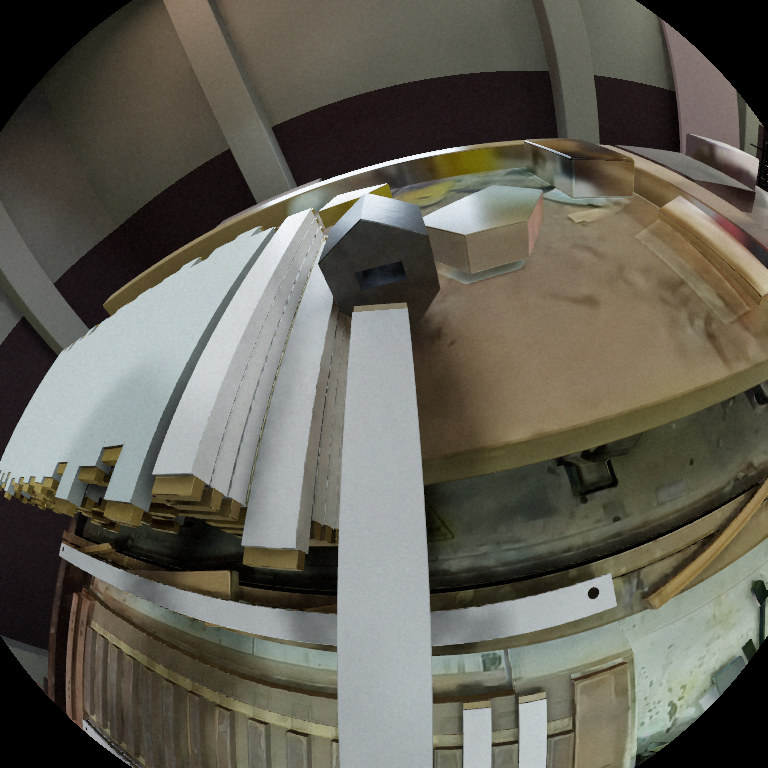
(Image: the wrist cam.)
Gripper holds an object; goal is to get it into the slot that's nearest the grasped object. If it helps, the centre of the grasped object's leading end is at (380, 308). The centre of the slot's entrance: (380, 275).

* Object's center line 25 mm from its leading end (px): (381, 350)
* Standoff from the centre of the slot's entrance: 27.6 mm
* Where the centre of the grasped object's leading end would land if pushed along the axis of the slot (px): (380, 276)
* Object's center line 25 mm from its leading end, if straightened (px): (380, 347)
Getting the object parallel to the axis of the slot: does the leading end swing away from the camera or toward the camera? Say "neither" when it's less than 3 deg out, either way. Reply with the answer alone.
Away
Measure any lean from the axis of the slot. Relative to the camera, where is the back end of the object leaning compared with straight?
Away from the camera
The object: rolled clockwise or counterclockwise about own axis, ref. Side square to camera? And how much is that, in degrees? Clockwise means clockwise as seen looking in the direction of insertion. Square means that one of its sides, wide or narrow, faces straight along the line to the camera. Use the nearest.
4.6 deg counterclockwise
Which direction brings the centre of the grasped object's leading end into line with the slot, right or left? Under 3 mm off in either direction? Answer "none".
none
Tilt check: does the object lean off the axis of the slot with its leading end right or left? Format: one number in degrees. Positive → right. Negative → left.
-0.5
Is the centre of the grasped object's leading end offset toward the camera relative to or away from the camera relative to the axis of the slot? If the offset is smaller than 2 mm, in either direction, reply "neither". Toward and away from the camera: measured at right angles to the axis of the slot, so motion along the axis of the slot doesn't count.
neither
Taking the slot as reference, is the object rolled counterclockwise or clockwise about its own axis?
Clockwise
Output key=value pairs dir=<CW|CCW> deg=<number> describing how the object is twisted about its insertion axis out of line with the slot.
dir=CW deg=11.4
